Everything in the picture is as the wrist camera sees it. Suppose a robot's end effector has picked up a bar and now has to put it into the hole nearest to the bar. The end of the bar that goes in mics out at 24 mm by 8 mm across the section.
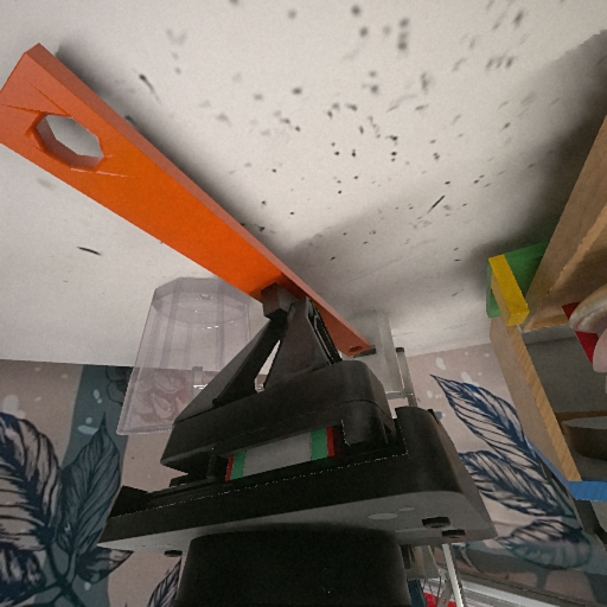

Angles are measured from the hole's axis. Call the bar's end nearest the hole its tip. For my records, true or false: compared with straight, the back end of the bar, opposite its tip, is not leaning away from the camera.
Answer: True
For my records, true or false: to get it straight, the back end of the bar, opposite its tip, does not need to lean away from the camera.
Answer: False
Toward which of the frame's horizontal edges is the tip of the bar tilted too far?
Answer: Toward the bottom edge
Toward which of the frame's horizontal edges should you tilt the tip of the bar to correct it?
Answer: Toward the top edge
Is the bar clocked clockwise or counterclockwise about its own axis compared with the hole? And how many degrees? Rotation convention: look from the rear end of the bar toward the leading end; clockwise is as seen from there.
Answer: counterclockwise, 12 degrees
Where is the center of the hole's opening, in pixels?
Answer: (363, 351)
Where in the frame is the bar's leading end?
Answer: (358, 348)
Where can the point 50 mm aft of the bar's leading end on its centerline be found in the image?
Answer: (338, 333)
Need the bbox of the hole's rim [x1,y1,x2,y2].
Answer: [352, 344, 376, 358]
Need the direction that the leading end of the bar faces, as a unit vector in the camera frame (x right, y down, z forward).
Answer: [0.50, 0.39, 0.77]
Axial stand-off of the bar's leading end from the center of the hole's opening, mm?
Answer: Unclear from this far: probably 0 to 17 mm. A closer look would settle it.
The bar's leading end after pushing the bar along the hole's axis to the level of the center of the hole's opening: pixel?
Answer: (363, 349)
